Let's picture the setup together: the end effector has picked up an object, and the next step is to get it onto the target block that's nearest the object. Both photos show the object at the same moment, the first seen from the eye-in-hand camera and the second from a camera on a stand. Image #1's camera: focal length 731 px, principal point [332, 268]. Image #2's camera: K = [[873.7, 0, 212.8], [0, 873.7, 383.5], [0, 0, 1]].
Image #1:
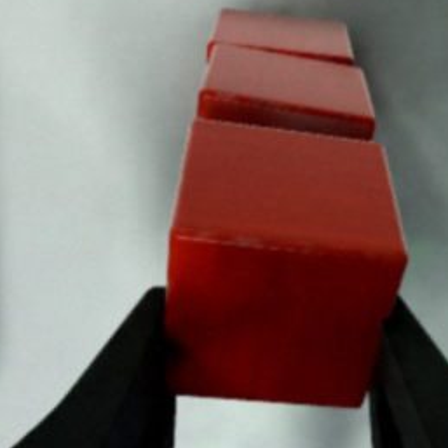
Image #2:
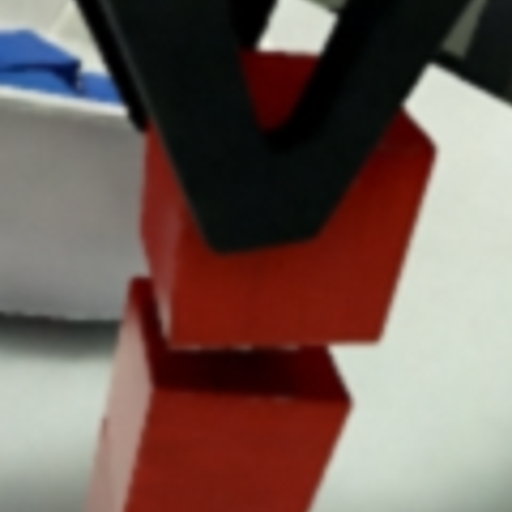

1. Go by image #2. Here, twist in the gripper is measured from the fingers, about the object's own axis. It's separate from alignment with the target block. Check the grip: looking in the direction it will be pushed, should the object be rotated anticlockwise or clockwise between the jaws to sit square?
It should be rotated anticlockwise between the jaws.

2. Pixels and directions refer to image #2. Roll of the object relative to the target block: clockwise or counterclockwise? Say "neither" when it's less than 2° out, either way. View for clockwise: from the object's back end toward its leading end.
neither

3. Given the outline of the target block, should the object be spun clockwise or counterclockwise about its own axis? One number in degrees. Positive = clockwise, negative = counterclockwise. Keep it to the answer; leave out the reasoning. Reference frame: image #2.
1

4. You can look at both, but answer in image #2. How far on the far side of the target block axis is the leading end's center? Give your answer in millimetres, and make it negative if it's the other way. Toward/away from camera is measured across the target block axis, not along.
-0.2

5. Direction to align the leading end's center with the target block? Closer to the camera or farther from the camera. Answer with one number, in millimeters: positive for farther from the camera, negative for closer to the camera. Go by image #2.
0.2

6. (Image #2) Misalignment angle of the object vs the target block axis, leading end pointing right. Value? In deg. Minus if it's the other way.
6

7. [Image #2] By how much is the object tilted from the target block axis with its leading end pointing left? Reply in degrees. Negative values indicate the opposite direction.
-6

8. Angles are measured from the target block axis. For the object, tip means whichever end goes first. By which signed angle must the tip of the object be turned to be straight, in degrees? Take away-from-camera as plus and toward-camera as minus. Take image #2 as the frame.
-4°
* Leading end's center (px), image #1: [276, 208]
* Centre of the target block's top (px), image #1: [276, 186]
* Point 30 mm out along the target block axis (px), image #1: [273, 273]
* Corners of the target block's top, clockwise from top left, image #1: [198, 88], [378, 119], [343, 269], [182, 247]
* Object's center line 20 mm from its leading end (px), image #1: [276, 282]
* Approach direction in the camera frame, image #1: [-0.05, -0.53, 0.84]
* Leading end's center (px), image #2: [253, 287]
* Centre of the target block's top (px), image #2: [238, 333]
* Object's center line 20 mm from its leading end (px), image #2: [273, 167]
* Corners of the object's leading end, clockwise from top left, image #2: [138, 233], [321, 234], [382, 347], [166, 352]
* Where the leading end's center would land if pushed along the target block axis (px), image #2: [239, 334]
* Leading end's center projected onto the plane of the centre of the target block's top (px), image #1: [277, 185]

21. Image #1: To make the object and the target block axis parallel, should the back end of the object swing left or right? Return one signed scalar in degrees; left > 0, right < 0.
1

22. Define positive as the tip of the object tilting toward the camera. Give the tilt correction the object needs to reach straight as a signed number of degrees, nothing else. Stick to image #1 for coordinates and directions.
-7

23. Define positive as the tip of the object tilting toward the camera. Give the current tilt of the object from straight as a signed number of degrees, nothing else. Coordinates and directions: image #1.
7
